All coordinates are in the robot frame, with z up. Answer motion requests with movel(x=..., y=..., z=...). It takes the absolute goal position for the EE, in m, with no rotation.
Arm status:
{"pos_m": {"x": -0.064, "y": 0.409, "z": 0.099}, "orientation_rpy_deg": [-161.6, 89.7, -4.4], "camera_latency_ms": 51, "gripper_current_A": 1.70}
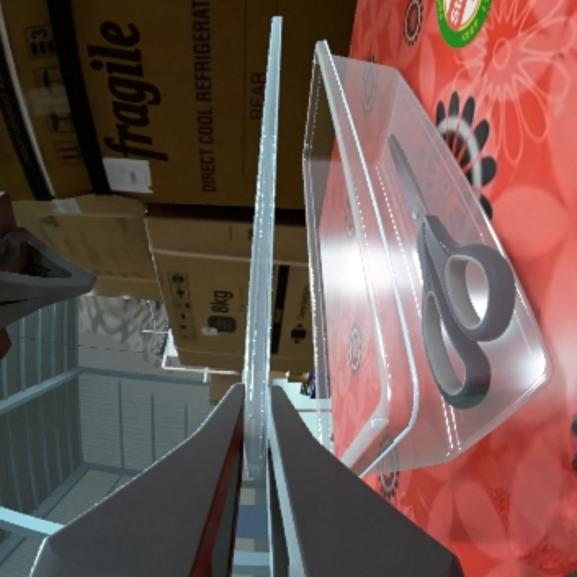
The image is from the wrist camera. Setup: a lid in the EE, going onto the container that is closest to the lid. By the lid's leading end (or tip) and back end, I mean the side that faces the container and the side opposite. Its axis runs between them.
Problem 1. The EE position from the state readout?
{"x": -0.064, "y": 0.409, "z": 0.099}

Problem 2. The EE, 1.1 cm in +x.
movel(x=-0.053, y=0.409, z=0.099)
